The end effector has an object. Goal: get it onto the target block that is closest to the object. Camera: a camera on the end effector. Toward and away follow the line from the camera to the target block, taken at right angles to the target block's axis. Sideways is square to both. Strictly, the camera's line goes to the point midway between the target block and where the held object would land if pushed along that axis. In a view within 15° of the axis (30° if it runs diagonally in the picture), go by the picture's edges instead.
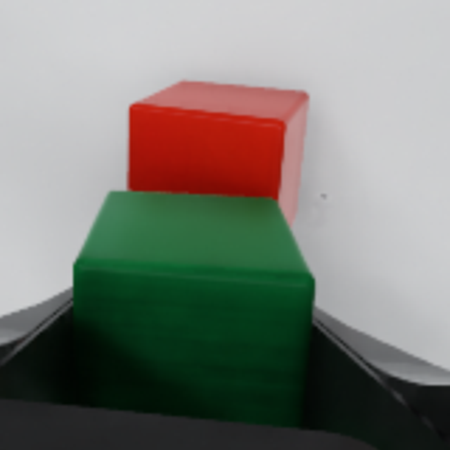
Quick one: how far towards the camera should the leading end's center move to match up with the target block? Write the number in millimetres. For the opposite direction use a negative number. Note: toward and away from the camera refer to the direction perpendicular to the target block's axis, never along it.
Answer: 16.5

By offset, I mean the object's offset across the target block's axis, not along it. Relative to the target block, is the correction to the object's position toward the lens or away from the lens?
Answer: Toward the lens

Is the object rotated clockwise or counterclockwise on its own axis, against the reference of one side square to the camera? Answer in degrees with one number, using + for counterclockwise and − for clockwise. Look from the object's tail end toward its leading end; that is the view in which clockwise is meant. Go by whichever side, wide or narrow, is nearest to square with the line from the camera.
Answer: -2

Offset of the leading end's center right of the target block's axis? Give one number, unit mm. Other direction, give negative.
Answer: 13.9

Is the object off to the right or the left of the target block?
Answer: It's off to the right.

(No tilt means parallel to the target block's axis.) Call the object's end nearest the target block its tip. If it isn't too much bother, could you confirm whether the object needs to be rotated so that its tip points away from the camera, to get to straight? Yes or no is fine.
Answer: No

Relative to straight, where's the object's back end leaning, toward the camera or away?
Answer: It's leaning toward the camera.

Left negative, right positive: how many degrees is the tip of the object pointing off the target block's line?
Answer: -14°
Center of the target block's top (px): [195, 189]
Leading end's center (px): [187, 269]
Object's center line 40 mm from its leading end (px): [187, 348]
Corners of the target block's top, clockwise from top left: [126, 104], [283, 123], [268, 279], [125, 243]
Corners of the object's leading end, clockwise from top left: [107, 188], [277, 196], [266, 349], [106, 335]
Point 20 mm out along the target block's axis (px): [171, 213]
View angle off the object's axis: 26°
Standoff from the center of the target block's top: 11.5 mm
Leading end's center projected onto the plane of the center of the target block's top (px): [200, 253]
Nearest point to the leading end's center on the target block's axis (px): [182, 202]
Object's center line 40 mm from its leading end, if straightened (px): [128, 347]
